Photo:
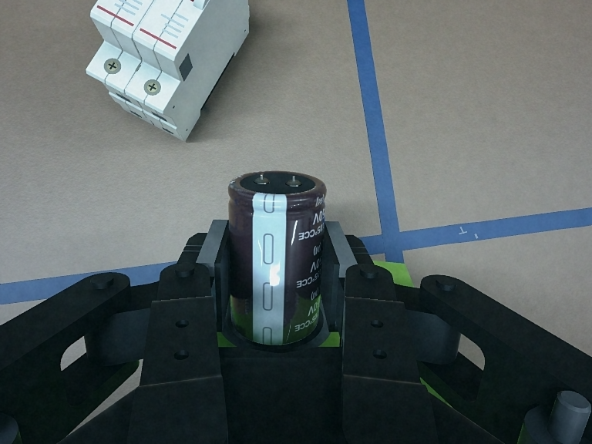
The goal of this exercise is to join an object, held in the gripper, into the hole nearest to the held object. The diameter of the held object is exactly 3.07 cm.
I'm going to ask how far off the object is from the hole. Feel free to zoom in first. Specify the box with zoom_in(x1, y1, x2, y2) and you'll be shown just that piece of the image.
zoom_in(120, 84, 480, 444)
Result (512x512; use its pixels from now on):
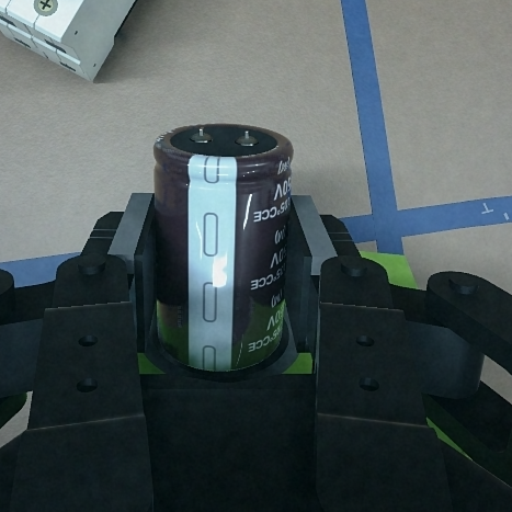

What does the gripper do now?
Swing the object's back end 3 degrees right and 4 degrees toward the camera, pivoting on its leading end. Shift the object 4.7 mm away from the camera. Then push it straight in.
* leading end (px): (220, 334)
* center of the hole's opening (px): (220, 328)
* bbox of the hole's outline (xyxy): [150, 288, 289, 377]
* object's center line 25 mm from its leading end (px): (221, 244)
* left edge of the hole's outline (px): (150, 322)
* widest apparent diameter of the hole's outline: 139 px
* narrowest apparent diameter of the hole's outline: 89 px
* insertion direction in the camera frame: [-0.10, 0.90, 0.44]
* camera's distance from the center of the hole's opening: 15.9 cm
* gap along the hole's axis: 1.7 mm
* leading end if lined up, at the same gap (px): (220, 322)
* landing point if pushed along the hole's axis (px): (219, 339)
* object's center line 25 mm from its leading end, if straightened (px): (227, 248)
